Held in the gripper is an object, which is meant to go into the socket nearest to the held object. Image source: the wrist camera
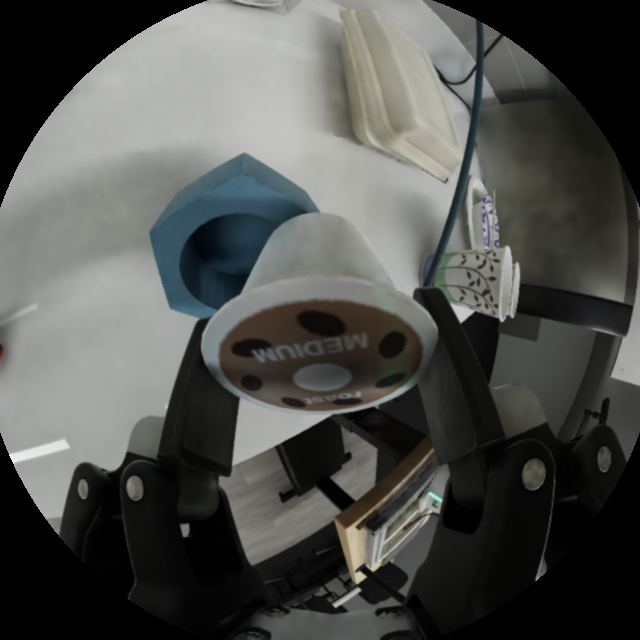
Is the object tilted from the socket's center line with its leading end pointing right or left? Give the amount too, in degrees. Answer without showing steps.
Right, 13.3 degrees
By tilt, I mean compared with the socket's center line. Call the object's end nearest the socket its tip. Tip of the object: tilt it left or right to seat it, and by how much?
Left by 13.3°
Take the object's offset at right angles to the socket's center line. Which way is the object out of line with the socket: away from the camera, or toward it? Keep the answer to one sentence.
It is out of line toward the camera.
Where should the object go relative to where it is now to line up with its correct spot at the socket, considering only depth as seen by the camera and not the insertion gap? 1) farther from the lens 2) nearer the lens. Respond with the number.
1
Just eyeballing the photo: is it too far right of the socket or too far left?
It's too far right.
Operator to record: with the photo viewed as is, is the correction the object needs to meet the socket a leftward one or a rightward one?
Leftward
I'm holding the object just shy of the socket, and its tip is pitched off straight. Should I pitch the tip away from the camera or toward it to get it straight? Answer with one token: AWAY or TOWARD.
TOWARD
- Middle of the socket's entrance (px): (239, 270)
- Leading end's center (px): (317, 260)
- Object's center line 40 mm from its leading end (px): (321, 359)
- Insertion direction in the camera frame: [-0.26, -0.75, 0.61]
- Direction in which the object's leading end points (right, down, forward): [-0.02, -0.74, 0.68]
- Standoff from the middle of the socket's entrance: 5.8 mm
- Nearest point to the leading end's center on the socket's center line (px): (239, 280)
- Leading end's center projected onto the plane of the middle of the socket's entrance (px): (313, 251)
